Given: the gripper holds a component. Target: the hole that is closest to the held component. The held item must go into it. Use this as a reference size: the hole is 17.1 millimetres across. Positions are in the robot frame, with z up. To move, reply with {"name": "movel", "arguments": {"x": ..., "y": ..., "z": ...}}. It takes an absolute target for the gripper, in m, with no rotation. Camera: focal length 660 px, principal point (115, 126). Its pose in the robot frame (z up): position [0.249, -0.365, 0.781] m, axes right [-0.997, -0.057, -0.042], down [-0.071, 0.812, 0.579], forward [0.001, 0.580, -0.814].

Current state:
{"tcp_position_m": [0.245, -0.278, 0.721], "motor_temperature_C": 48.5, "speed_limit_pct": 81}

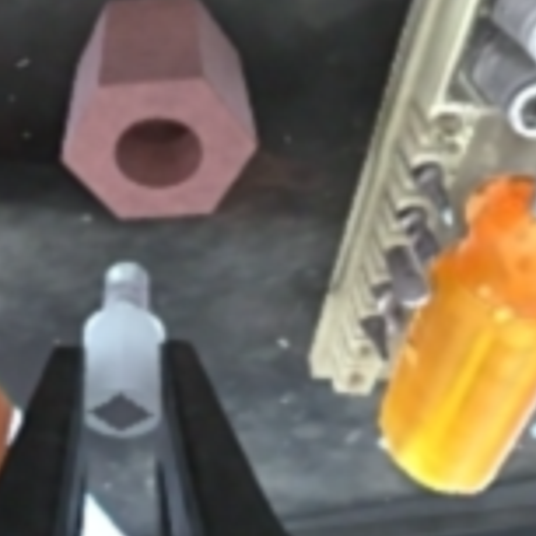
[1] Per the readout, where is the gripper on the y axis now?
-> -0.278
